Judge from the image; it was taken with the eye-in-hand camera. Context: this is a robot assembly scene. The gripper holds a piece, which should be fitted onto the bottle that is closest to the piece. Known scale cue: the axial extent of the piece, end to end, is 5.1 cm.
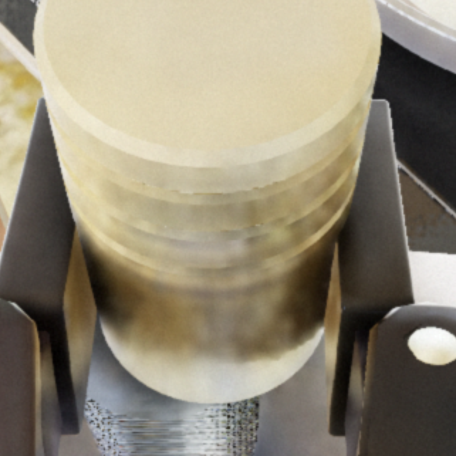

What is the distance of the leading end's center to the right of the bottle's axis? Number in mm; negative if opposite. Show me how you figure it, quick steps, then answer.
Leading end at (213, 298), bottle at (160, 314)
Gap along the axis ≈ 4.1 mm
Pushed straight on, it lands at (213, 310)
Its miss has a component of 53.9 px to the right
Scale that way ≈ 7.48 px/mm
Offset = 53.9 / 7.48 = 7.2 mm
=> +7.2
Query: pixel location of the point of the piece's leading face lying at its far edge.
(203, 203)
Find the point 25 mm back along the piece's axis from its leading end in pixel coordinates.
(211, 187)
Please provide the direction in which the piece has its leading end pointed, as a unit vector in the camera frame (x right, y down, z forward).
[-0.02, 0.50, 0.86]
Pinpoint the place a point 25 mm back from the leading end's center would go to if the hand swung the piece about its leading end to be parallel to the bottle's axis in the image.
(210, 207)
